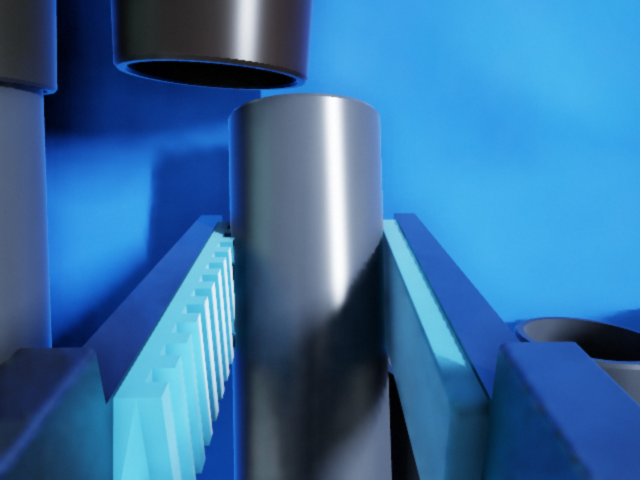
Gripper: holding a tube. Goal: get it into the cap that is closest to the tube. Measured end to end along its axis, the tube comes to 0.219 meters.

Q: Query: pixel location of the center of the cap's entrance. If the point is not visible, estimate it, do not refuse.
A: (214, 75)
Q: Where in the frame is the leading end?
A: (304, 118)
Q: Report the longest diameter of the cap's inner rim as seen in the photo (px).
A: 169 px
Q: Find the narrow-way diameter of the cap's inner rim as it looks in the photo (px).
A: 26 px
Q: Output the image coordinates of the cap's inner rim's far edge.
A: (221, 87)
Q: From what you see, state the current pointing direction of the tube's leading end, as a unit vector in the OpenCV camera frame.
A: [-0.03, -1.00, 0.05]
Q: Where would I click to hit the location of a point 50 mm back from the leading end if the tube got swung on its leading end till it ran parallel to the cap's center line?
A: (291, 398)
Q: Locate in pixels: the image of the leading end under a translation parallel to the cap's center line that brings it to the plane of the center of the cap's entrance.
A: (306, 84)
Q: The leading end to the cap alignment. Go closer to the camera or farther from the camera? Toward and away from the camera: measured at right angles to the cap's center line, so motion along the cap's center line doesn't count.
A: closer
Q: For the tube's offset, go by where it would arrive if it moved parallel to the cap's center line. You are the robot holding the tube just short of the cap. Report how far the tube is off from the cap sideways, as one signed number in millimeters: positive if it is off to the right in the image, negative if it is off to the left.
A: +15 mm
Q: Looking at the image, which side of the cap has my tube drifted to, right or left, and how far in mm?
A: Right, 15 mm
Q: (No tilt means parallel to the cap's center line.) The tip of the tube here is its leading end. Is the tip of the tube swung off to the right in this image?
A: No.
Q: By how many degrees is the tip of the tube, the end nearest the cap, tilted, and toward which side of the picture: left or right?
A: 3° to the left
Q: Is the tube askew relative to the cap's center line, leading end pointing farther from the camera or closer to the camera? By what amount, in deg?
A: farther, 12°
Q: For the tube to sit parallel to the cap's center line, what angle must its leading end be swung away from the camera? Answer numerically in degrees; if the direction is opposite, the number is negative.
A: -12
